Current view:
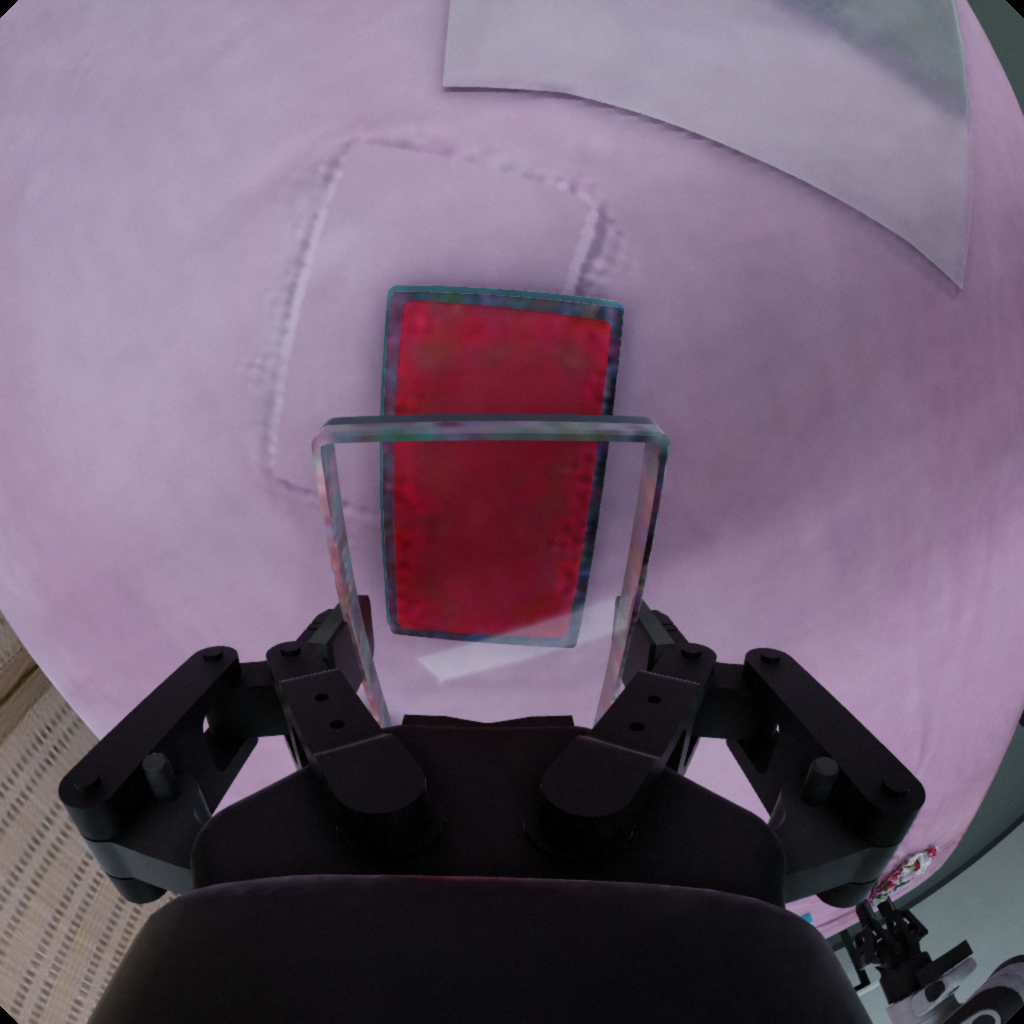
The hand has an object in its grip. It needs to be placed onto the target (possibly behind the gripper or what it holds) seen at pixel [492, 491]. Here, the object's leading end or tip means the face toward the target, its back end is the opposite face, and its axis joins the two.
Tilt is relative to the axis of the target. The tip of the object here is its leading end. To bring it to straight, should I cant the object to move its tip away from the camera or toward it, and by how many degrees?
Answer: Tip away from the camera, 9°

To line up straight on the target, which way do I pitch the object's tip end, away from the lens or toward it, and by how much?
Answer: Away from the lens, 9°

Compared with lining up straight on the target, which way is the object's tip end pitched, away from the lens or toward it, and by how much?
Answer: Toward the lens, 9°

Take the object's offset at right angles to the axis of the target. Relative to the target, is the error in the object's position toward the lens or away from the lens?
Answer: Away from the lens

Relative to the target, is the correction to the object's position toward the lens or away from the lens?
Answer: Toward the lens

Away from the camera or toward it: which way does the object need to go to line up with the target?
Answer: toward

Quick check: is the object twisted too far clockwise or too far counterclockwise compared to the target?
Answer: counterclockwise

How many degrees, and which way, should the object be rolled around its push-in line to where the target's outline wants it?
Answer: 4° clockwise.
